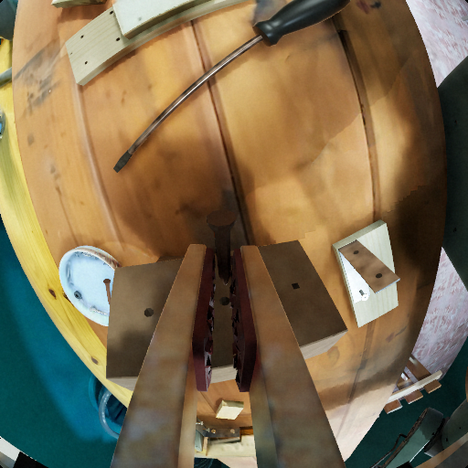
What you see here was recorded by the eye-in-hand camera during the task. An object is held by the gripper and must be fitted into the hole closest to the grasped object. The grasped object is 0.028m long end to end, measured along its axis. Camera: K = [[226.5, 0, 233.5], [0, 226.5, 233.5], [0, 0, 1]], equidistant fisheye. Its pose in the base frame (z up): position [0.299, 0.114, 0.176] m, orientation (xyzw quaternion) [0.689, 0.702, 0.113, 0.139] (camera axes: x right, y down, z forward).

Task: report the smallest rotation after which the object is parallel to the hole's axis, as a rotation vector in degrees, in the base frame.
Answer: [-1, 5, -2]

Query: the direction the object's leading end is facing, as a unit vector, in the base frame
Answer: [0.96, 0.02, -0.29]

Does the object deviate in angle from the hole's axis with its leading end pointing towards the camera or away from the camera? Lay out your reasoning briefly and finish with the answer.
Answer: Leading end at (225, 284)
20 mm back along its center line: (222, 239)
If it were straight, that would be at (224, 243)
The difference has a component of 4.4 px away from the camera
At about 2.42 px/mm, that's 4.4 / 2.42 = 1.8 mm
Its tail end leans asin(1.8 / 20) = 5° that way, so its leading end points towards the camera
So: Towards

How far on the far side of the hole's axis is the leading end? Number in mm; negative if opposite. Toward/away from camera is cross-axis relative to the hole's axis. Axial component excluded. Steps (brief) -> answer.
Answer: Leading end at (225, 284), hole at (224, 301)
Gap along the axis ≈ 29.0 mm
Pushed straight in, it lands at (226, 320)
Its miss has a component of 19.1 px towards the camera
Scale that way ≈ 1.86 px/mm
Offset = 19.1 / 1.86 = 10.3 mm
So: -10.3

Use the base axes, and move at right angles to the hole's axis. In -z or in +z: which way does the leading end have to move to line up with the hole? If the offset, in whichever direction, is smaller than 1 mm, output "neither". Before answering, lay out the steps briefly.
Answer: Move right ≈ -0.5 mm, along [-0.02, 1.00, -0.10]
Move away from the camera ≈ 10.3 mm, along [-0.37, -0.10, -0.92]
z: -0.5 × -0.1 + 10.3 × -0.92 = -9.4 mm
So: -z

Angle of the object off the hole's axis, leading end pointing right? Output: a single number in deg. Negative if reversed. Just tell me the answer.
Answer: 1

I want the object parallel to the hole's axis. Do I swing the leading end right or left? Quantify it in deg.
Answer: Left, 1 degree

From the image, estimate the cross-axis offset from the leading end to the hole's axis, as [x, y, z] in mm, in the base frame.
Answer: [-3.8, -1.6, -9.5]
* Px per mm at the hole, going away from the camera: 1.8
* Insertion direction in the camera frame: [-0.01, 0.74, 0.67]
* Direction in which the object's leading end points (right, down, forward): [0.02, 0.80, 0.61]
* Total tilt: 5 degrees
